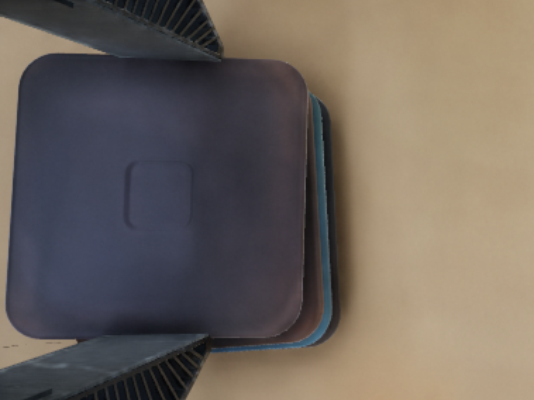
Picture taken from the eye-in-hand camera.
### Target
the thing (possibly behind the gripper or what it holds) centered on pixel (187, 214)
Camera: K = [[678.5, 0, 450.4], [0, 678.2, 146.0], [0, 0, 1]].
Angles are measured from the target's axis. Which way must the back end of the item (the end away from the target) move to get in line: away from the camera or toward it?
Away from the camera

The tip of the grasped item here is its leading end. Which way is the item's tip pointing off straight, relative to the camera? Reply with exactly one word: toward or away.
away

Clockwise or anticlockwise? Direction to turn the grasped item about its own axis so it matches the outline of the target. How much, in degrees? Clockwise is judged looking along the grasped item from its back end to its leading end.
Anticlockwise, 6°

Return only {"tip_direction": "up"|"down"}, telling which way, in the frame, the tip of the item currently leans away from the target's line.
{"tip_direction": "up"}

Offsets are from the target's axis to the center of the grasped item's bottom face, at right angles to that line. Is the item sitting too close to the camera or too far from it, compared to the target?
Too far

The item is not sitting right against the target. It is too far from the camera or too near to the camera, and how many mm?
Too far from the camera, by 1.0 mm.
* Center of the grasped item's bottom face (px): [163, 195]
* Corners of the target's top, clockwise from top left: [68, 102], [306, 70], [321, 340], [68, 359]
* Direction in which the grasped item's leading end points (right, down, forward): [-0.10, 0.08, 0.99]
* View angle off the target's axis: 30°
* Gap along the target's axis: 11.9 mm
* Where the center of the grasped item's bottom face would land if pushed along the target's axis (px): [187, 198]
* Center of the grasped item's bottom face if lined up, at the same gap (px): [164, 212]
